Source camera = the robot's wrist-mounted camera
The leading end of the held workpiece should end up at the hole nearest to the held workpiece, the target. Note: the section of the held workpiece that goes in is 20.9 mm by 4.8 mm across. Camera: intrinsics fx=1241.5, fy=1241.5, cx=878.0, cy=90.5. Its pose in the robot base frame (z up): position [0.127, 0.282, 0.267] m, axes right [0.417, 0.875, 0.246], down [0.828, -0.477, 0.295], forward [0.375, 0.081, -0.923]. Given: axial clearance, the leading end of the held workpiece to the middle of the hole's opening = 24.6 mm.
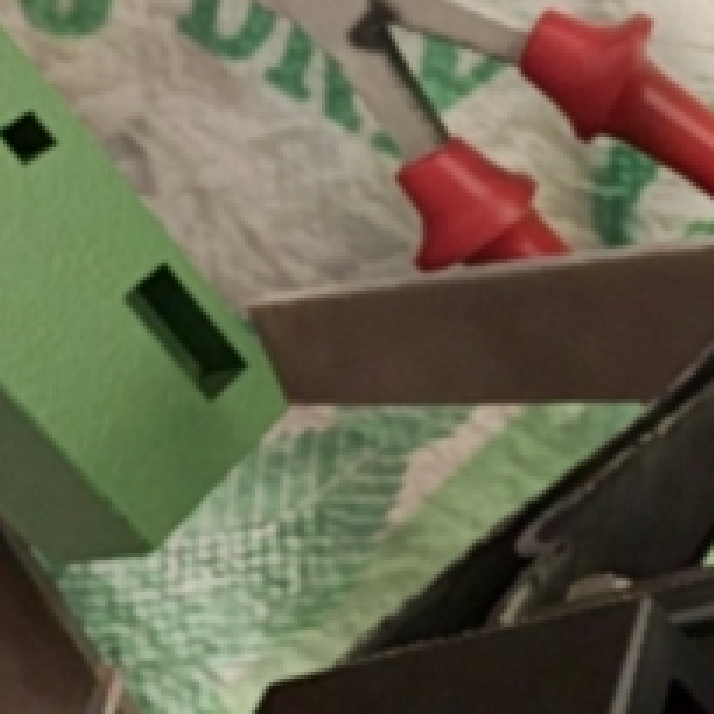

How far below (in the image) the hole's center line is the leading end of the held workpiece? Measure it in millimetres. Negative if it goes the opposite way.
7.1
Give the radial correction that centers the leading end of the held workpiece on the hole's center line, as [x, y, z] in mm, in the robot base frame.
[-6.0, 2.1, -3.2]
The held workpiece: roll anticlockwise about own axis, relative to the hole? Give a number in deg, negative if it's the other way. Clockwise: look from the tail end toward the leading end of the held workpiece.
-14.8
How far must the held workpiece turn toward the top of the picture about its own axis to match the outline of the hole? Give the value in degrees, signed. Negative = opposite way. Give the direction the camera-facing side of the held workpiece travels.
-14.8
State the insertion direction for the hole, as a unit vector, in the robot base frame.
[0.00, -0.83, -0.55]
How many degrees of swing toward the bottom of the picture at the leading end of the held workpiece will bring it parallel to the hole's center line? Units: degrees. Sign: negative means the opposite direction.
4.1
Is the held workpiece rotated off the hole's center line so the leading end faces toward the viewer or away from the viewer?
away
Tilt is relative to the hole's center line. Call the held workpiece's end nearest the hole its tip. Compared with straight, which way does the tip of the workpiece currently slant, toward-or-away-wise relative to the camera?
Away from the camera
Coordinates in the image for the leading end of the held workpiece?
(276, 351)
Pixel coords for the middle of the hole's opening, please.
(187, 332)
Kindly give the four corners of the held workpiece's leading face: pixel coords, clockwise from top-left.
(242, 305), (266, 293), (308, 395), (286, 409)
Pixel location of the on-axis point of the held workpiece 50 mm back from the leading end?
(453, 336)
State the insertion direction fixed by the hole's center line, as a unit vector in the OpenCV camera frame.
[-0.86, 0.23, 0.44]
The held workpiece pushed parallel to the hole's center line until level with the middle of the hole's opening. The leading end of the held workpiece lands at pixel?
(192, 369)
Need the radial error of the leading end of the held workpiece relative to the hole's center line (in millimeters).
7.1 mm
